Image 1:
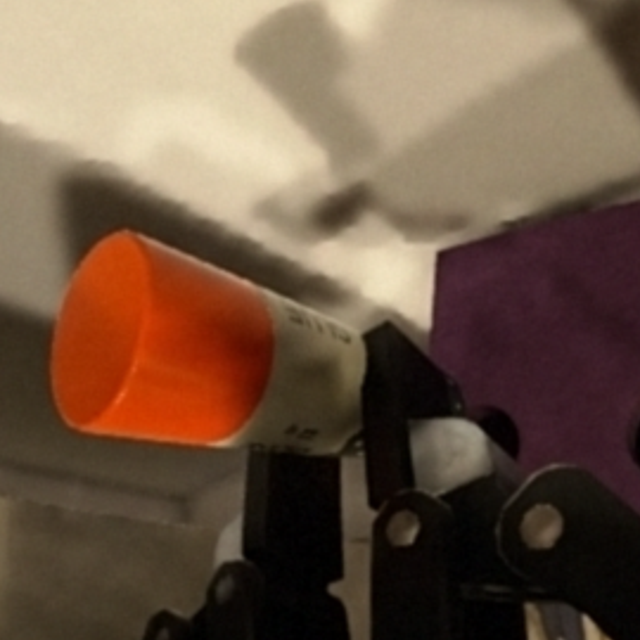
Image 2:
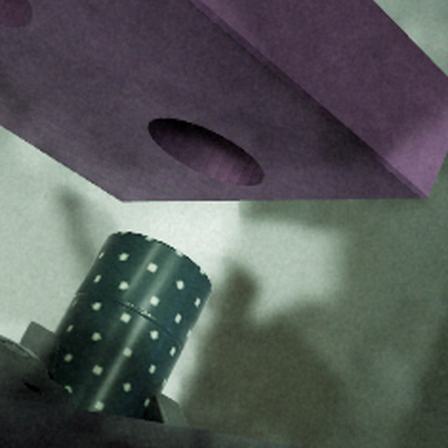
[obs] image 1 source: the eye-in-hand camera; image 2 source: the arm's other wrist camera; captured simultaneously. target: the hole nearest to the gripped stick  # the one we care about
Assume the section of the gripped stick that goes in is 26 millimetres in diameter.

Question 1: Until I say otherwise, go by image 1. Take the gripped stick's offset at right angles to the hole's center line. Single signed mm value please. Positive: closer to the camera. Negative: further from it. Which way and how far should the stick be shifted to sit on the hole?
5.0
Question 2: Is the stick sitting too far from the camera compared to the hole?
Yes
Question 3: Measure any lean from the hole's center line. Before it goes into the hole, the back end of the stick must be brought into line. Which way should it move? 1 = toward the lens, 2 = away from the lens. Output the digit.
2
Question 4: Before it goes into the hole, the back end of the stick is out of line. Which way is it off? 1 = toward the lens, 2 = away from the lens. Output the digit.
1
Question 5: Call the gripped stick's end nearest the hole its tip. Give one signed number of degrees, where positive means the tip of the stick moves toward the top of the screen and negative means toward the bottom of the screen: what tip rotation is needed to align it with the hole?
-5
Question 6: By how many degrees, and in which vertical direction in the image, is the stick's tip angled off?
5° up
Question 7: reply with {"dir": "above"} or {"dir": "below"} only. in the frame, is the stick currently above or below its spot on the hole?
{"dir": "above"}
